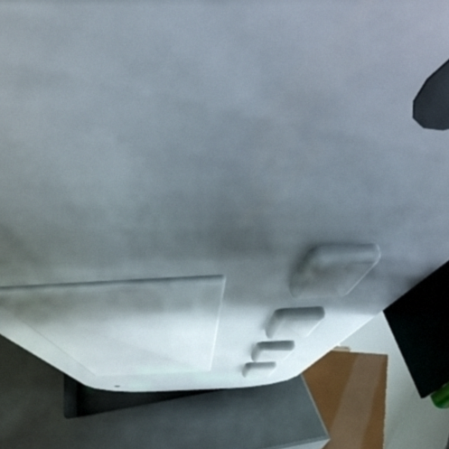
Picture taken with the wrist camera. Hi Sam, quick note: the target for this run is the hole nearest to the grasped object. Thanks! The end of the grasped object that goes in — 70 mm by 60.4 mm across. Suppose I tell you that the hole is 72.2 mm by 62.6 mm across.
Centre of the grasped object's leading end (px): (186, 314)
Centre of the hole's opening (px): (149, 331)
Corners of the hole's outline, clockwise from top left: (64, 289), (214, 265), (254, 383), (63, 420)
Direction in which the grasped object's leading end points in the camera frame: [0.06, 0.40, 0.92]
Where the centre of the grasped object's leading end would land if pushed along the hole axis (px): (186, 329)
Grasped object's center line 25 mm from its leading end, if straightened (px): (185, 272)
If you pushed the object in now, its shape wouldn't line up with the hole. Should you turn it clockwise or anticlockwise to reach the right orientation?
Turn it anticlockwise.
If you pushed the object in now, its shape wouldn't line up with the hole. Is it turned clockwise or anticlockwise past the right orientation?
It's turned clockwise past it.
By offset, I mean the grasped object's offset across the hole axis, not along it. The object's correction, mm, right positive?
-16 mm
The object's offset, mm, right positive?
16 mm
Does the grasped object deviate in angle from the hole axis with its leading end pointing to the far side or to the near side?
Far side
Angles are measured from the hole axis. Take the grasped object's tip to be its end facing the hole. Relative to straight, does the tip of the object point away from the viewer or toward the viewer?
away
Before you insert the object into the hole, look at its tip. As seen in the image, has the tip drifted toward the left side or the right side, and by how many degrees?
The right side, 2 degrees
